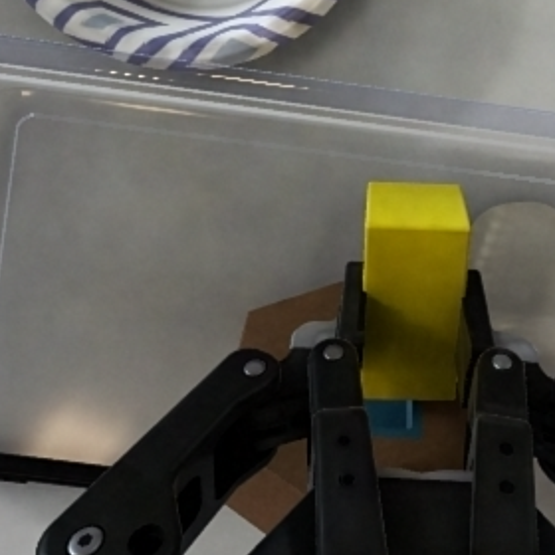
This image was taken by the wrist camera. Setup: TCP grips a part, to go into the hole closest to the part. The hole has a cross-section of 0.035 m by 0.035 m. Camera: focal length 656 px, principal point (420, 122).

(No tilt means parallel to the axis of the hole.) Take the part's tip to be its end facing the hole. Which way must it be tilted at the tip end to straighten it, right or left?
left

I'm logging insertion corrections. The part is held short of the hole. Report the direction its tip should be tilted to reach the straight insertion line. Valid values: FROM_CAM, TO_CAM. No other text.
FROM_CAM

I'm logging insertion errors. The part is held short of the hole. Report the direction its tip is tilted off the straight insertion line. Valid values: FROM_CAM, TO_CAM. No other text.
TO_CAM

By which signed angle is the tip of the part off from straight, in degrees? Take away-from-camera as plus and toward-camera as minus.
-12.5°

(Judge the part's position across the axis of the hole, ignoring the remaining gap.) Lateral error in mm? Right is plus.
14.5 mm
